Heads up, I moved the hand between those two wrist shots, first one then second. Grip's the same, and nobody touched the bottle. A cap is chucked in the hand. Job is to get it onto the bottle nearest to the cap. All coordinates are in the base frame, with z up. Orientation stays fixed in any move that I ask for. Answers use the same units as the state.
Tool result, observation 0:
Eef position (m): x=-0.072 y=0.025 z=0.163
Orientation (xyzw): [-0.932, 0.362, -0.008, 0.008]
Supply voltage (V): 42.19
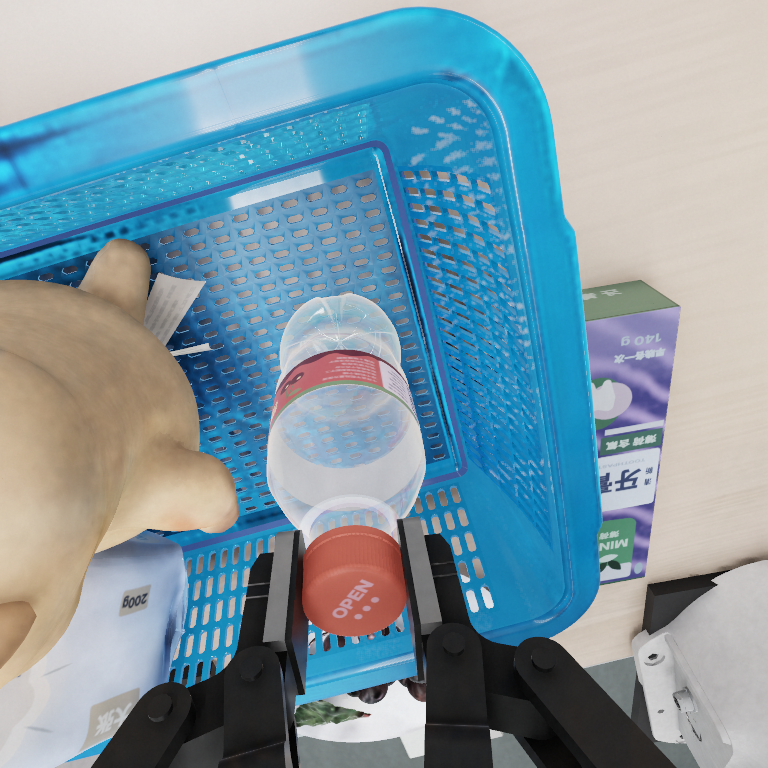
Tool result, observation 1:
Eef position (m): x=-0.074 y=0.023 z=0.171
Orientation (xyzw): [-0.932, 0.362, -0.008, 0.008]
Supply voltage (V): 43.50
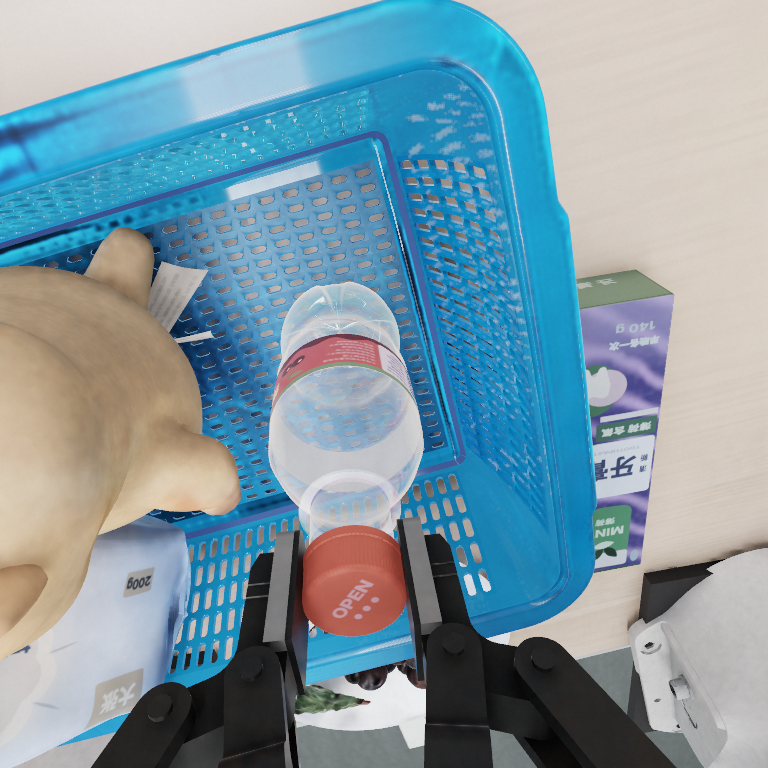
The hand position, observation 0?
x=-0.072 y=0.025 z=0.163
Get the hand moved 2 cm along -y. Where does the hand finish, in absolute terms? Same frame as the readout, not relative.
x=-0.074 y=0.003 z=0.171
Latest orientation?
[-0.932, 0.362, -0.008, 0.008]
